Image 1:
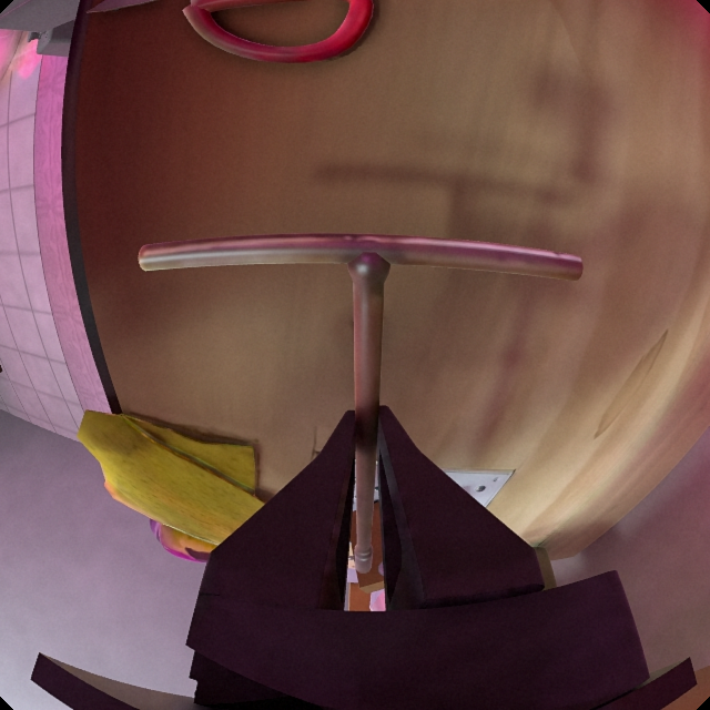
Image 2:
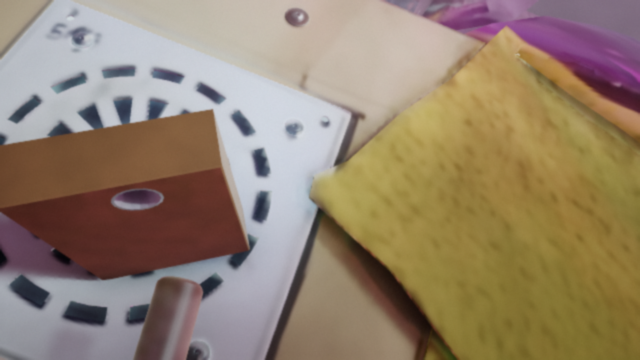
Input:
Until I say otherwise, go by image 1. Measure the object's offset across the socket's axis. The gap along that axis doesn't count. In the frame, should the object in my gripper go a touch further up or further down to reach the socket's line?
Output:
up
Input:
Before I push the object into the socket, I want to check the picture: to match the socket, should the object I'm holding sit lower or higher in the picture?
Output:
higher
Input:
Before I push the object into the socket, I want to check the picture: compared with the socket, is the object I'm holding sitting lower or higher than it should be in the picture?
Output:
lower
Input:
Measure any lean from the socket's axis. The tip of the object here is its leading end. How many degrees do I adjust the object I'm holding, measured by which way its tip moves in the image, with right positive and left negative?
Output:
21°
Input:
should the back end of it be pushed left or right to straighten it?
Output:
left
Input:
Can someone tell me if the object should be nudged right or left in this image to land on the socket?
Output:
It should be nudged right.
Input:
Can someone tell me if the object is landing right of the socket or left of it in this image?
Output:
It's landing left of it.
